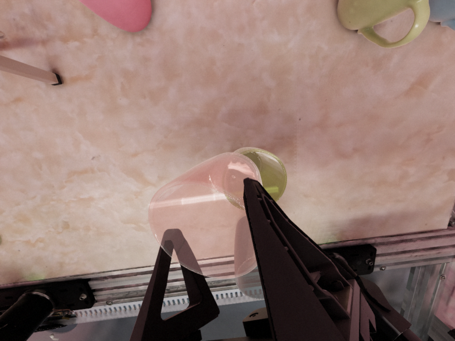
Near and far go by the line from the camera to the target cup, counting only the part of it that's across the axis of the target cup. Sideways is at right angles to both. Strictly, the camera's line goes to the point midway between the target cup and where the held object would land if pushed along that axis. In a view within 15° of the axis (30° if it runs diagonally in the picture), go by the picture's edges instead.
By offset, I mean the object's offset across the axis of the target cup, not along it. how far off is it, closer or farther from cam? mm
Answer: closer, 22 mm

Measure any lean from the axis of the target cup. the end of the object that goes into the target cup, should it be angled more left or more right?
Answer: left

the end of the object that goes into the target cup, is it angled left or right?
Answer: right

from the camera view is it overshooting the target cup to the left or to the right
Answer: to the left
